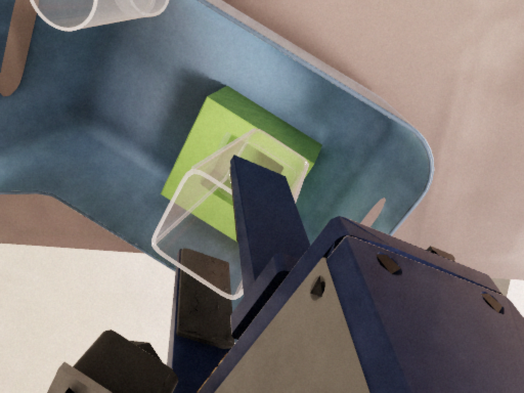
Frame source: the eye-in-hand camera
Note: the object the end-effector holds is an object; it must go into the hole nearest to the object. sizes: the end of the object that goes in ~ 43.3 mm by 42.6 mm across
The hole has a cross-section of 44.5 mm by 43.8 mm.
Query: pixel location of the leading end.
(266, 169)
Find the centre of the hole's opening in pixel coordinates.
(240, 176)
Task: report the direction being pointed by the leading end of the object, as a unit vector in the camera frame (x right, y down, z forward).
[0.26, -0.38, 0.89]
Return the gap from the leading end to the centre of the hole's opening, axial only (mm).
7
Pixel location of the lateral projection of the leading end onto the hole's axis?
(236, 180)
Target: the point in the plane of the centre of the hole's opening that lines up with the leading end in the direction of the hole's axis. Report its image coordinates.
(269, 165)
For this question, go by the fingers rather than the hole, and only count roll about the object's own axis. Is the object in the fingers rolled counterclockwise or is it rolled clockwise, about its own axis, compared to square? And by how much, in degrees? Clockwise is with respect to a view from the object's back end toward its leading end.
0°
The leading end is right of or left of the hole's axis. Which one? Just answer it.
Right
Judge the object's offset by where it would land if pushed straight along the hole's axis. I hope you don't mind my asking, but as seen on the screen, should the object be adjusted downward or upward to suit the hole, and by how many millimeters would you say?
Downward, 9 mm
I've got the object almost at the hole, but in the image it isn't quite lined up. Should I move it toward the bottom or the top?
bottom
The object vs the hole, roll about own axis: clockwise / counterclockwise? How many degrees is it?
1° clockwise
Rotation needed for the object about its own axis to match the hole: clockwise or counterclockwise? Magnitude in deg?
1° counterclockwise
